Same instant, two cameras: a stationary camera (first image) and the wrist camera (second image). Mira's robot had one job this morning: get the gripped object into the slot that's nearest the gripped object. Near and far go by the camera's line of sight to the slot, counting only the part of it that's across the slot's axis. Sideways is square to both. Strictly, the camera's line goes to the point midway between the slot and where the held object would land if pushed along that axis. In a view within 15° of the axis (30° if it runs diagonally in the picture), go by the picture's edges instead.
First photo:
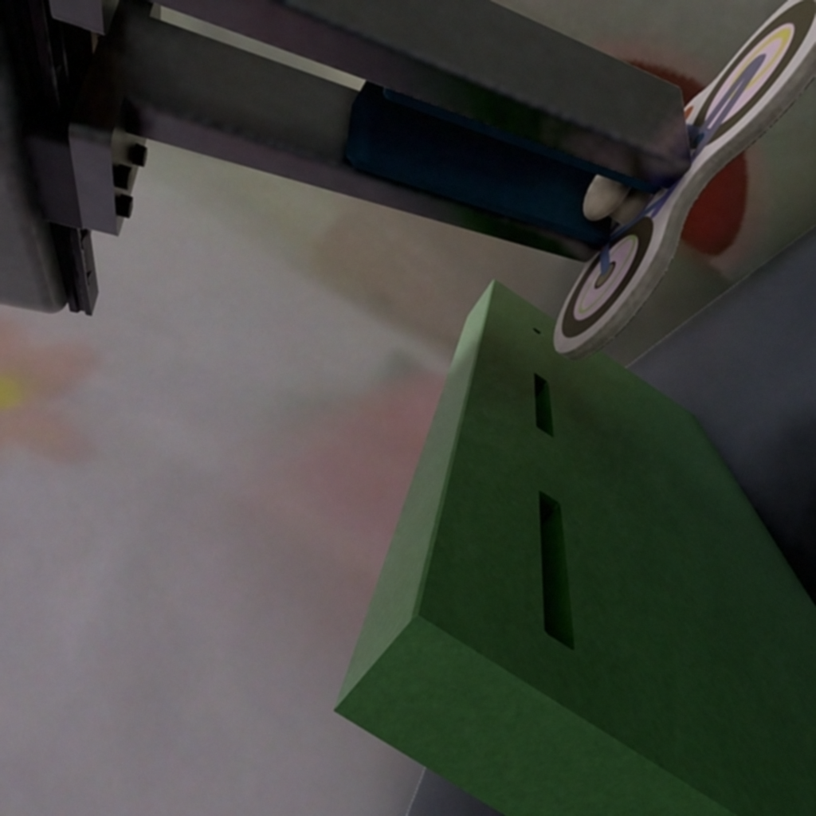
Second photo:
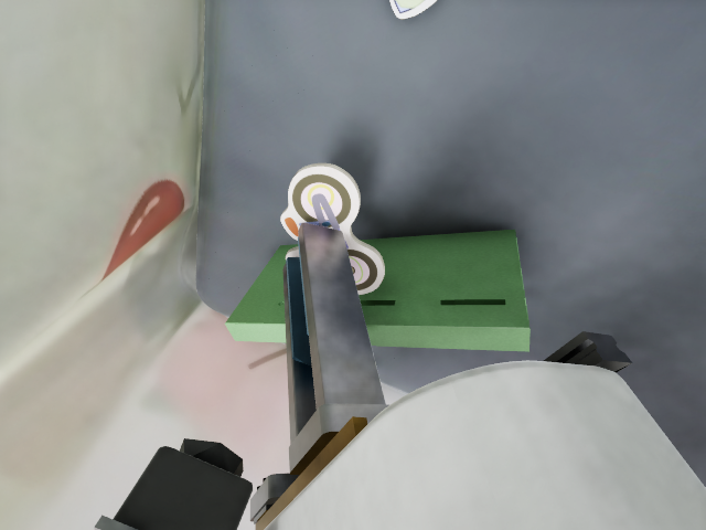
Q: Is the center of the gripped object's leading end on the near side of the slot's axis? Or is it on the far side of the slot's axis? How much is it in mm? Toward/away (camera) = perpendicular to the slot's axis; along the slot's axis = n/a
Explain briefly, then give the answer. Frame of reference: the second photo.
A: The second photo: leading end at (361, 292), slot at (367, 302)
The first photo: leading end at (560, 352), slot at (543, 402)
Let g be the gap along the axis, d the offset away from the second photo's camera, and s the offset to the right in the second photo
s ≈ -1.6 mm
In the second photo it looks 5.8 mm out along the axis: 0.77 g + 0.64 d = 5.8
In the first photo it looks -3.5 mm across the axis (right is positive): 0.78 d + 0.62 s = -3.5
Solving: g = 10.2 mm, d = -3.2 mm
Final answer: near side, 3.2 mm
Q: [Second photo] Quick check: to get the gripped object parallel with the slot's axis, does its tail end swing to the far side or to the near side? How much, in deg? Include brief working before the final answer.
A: If it were straight, the gripped object would be seen about 52° from end-on
It's seen about 51° from end-on
Its tail end leans 52 - 51 = 1° to the near side, so its leading end points to the far side
Final answer: far side, 1 degree
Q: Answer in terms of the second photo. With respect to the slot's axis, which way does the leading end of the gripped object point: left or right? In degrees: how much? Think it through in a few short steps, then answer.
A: Leading end at (361, 292)
50 mm back along its center line: (333, 207)
If it were straight, that would be at (335, 206)
The difference has a component of 2.5 px left
At about 2.29 px/mm, that's 2.5 / 2.29 = 1.1 mm
Its tail end leans asin(1.1 / 50) = 1° that way, so its leading end points right
Final answer: right, 1 degree
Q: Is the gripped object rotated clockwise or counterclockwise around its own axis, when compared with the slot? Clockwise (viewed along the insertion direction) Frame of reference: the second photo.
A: counterclockwise
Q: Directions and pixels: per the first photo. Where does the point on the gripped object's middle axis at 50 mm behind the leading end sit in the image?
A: (744, 110)
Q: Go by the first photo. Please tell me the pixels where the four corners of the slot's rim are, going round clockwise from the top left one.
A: (534, 372), (548, 382), (554, 438), (536, 426)
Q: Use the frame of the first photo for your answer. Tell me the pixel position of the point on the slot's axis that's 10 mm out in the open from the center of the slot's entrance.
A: (574, 363)
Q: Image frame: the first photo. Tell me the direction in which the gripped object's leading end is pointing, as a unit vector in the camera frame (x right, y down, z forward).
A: [-0.51, 0.76, 0.39]
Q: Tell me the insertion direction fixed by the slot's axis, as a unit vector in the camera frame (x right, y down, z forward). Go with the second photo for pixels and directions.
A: [0.24, 0.80, 0.56]
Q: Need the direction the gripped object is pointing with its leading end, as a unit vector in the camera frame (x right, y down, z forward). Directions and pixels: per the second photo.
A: [0.26, 0.79, 0.56]
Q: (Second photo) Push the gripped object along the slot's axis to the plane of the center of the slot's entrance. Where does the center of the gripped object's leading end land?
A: (365, 307)
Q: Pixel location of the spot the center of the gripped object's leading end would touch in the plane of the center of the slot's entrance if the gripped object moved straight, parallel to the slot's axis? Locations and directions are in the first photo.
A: (528, 392)
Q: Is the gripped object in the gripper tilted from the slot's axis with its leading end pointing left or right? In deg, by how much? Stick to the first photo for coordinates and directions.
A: right, 1 degree
